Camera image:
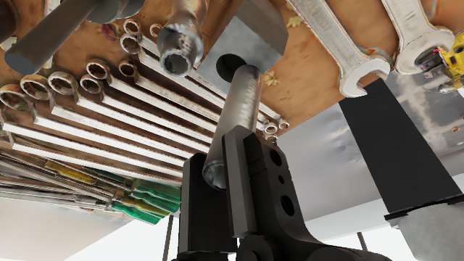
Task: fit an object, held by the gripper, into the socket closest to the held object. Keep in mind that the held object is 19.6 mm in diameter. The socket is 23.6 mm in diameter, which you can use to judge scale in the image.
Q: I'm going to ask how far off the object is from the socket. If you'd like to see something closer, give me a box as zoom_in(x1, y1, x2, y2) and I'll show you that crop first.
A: zoom_in(150, 10, 310, 170)
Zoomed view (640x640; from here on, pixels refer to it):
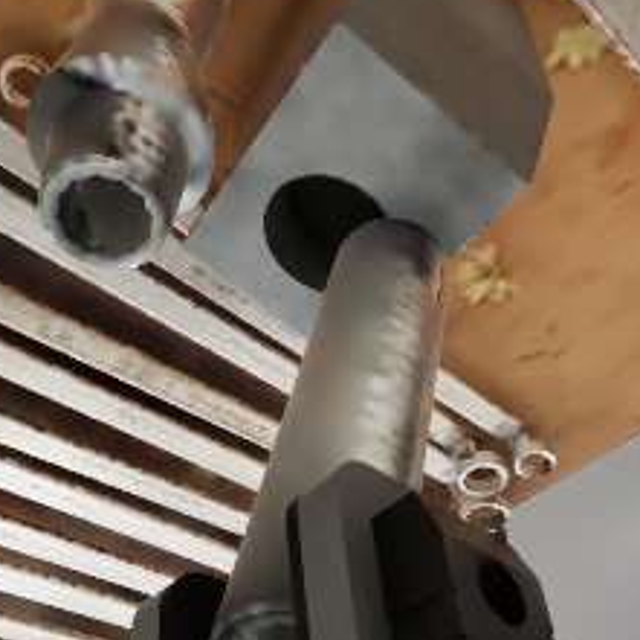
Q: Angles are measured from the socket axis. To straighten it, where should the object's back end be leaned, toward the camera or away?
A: It should be leaned away from the camera.
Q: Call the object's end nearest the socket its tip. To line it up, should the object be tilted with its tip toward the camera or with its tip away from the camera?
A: Tilt it 12° with its tip toward the camera.
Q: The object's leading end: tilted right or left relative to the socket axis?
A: left
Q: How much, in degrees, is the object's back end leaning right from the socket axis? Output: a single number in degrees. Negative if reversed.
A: 3
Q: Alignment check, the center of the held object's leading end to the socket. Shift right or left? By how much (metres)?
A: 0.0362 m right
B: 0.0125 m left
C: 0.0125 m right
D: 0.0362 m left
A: B
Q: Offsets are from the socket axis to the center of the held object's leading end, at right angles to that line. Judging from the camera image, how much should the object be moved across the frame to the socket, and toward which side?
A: 12.5 mm toward the left
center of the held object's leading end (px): [391, 274]
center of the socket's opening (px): [328, 238]
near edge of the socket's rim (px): [350, 182]
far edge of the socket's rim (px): [307, 287]
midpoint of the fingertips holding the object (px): [309, 622]
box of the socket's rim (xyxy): [263, 174, 395, 295]
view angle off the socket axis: 37°
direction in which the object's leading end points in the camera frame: [0.16, -0.61, 0.78]
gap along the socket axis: 0.0034 m
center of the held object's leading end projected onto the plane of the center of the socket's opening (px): [396, 262]
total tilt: 13°
